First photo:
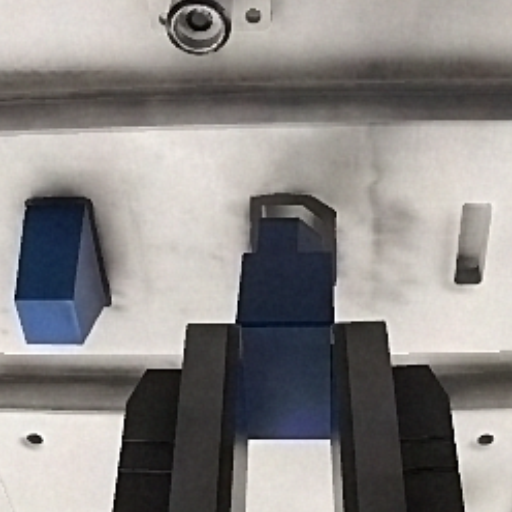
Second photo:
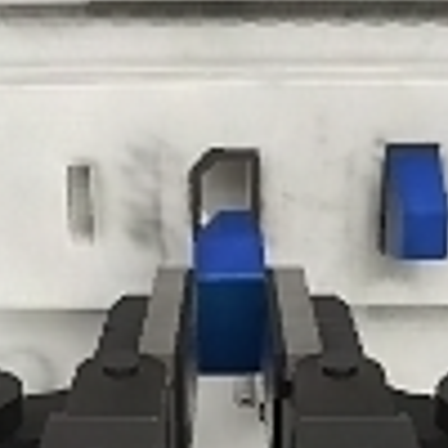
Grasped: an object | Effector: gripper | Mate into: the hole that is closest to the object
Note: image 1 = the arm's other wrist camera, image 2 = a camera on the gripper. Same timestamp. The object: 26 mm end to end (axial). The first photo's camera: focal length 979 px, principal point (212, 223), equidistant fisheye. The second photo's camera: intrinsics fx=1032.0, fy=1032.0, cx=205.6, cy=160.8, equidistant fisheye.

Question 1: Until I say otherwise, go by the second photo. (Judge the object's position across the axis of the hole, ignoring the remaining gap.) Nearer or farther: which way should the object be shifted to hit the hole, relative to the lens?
Nearer
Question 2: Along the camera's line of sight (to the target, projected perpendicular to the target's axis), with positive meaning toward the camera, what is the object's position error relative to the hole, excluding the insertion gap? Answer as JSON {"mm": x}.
{"mm": -5.4}
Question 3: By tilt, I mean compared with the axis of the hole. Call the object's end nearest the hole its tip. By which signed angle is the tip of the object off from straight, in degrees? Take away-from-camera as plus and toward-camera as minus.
-5°
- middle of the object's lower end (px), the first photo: (291, 266)
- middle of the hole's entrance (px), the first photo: (293, 250)
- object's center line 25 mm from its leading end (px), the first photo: (287, 383)
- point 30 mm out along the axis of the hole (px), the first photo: (292, 393)
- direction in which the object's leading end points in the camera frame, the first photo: [0.09, -0.56, 0.82]
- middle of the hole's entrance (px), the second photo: (225, 203)
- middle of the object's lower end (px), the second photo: (226, 250)
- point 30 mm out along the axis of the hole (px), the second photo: (227, 273)
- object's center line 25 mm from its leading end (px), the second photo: (230, 326)
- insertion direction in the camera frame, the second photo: [0.00, -0.36, 0.93]
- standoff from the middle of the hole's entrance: 0.0099 m
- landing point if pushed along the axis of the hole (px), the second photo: (225, 228)
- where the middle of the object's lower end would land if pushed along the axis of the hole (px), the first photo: (292, 224)
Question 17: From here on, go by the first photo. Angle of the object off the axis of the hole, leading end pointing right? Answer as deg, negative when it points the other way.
1
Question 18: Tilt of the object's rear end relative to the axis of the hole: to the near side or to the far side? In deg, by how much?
near side, 5°
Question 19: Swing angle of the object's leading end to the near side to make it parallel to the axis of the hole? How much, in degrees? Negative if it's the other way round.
5
